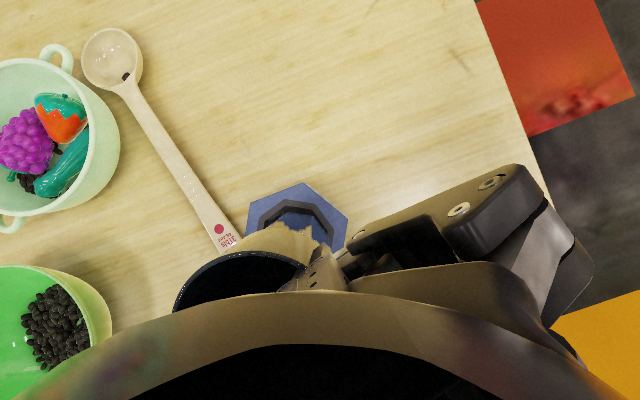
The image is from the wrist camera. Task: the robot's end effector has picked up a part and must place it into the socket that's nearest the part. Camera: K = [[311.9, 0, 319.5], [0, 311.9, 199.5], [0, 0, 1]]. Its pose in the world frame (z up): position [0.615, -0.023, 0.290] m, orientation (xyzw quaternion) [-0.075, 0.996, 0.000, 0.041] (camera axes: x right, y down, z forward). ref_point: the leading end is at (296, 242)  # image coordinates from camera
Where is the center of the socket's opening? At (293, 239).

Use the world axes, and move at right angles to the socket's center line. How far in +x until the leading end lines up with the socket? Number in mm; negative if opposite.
6.0
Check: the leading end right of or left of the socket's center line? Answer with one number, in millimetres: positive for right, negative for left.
6.1
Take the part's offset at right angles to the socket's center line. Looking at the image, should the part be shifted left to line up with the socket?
Yes
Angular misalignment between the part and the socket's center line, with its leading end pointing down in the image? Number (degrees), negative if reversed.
-10
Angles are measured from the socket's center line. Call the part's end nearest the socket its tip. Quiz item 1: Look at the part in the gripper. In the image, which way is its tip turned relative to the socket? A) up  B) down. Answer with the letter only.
A
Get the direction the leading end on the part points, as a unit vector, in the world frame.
[0.05, -0.17, -0.98]
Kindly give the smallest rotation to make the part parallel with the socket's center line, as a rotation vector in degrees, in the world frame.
[10, 3, 0]
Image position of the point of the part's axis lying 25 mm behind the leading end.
(292, 253)
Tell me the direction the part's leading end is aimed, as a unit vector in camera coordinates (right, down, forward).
[0.05, -0.17, 0.98]
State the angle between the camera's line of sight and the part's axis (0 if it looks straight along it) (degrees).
19
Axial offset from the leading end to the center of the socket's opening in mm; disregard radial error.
Hard to tell from nearly end-on: about 0 to 30 mm. A side view would settle it.
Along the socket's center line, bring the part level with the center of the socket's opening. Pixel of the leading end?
(300, 239)
